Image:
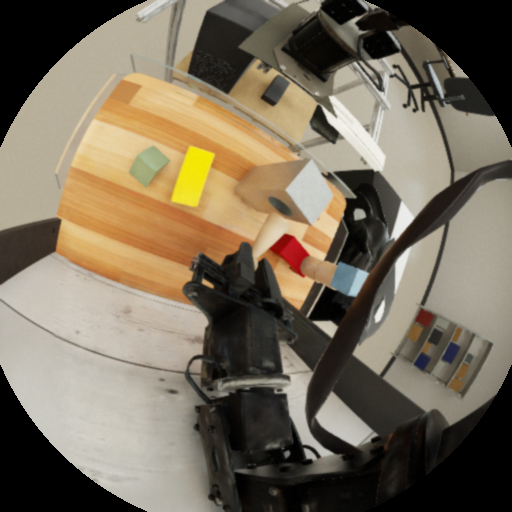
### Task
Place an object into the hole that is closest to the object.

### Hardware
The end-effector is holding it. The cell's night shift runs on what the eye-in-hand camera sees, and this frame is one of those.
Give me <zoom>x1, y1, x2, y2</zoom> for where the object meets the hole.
<zoom>220, 180, 320, 280</zoom>
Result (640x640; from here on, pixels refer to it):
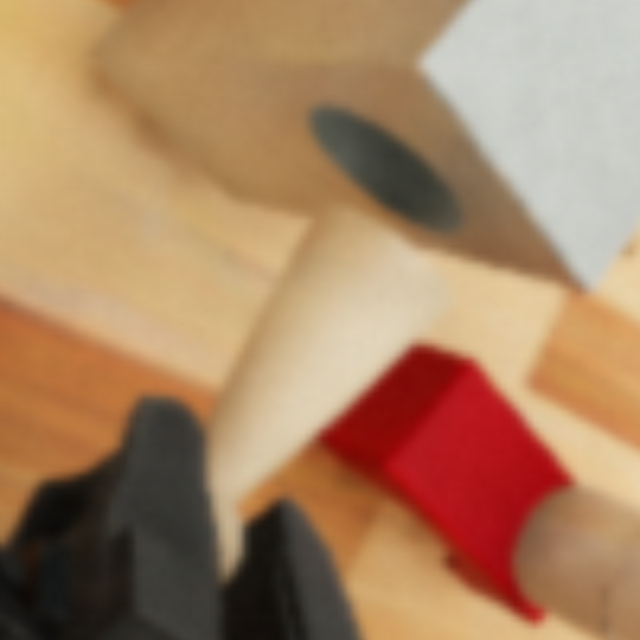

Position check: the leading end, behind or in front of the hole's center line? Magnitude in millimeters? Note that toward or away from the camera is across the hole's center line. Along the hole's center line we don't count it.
Unclear from this view: somewhere between 9.0 mm in front and 4.0 mm behind. I'd look again from closer, or from another side.

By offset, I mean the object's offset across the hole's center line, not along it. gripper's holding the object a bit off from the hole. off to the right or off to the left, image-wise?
to the right

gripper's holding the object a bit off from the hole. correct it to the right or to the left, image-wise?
to the left

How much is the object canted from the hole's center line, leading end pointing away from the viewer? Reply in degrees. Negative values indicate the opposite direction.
-1
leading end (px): (386, 255)
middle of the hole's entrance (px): (385, 171)
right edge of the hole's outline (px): (460, 231)
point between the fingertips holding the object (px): (184, 501)
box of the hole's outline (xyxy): [308, 105, 463, 234]
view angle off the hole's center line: 71°
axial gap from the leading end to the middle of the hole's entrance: 9.5 mm
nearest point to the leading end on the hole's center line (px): (346, 220)
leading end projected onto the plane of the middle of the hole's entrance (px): (424, 206)
